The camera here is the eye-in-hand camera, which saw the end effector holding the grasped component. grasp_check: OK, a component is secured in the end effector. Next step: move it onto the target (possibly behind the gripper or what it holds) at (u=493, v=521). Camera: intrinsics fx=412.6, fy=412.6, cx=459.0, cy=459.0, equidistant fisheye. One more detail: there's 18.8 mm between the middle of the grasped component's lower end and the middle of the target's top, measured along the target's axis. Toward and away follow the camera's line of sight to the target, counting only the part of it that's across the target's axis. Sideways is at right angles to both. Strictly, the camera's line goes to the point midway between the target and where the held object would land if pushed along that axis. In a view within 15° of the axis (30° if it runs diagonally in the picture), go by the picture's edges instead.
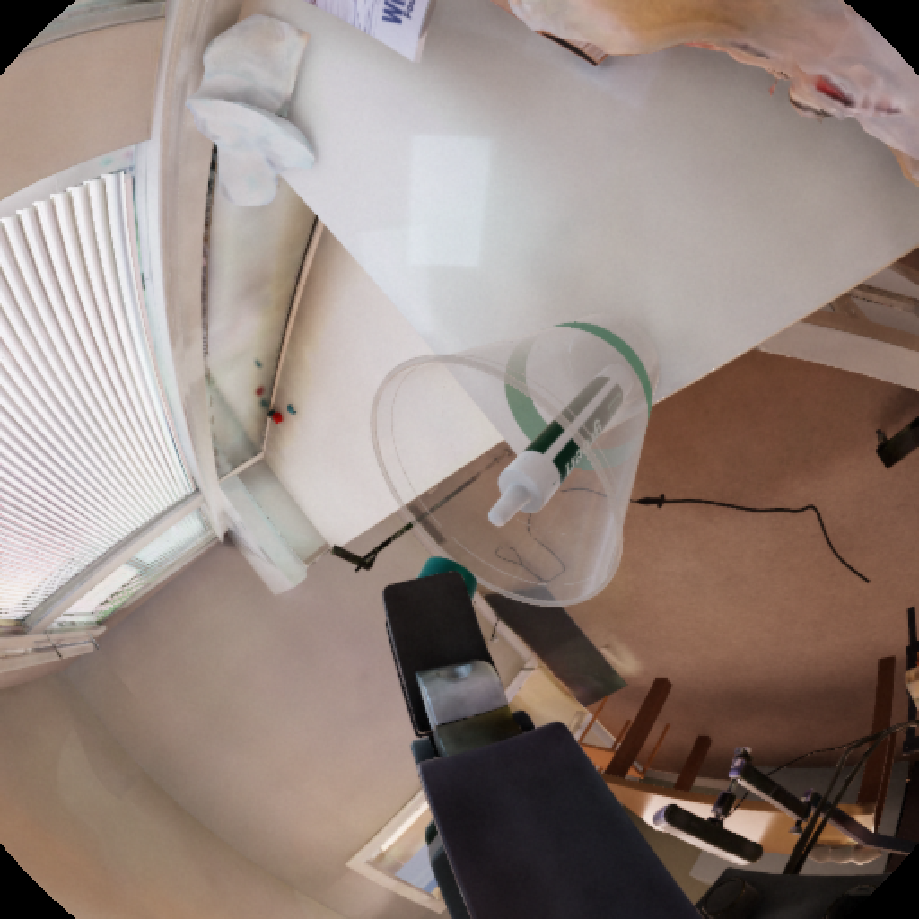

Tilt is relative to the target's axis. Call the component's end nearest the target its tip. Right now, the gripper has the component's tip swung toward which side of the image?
Left
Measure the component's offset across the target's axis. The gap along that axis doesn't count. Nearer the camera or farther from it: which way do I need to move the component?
Nearer the camera.
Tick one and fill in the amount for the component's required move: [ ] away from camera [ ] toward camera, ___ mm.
Toward camera, 7 mm
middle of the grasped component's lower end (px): (452, 572)
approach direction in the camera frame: [0.61, -0.53, 0.58]
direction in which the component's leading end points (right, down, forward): [0.35, -0.69, 0.63]
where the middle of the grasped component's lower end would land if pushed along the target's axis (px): (488, 533)
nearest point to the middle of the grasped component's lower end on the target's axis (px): (455, 562)
